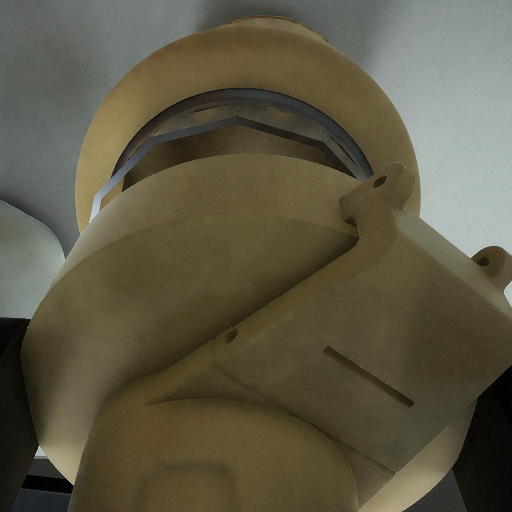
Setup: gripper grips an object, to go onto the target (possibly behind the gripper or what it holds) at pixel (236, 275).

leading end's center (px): (252, 333)
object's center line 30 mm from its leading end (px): (241, 471)
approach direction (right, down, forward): [0.04, -0.39, 0.92]
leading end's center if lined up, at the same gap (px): (230, 310)
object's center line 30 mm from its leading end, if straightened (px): (241, 447)
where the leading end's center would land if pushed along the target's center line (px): (255, 295)

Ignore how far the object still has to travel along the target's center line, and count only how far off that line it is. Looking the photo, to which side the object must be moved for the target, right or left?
Left

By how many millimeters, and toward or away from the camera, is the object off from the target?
4.0 mm away from the camera.

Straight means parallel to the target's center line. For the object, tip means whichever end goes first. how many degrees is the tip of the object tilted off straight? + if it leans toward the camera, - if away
+9°
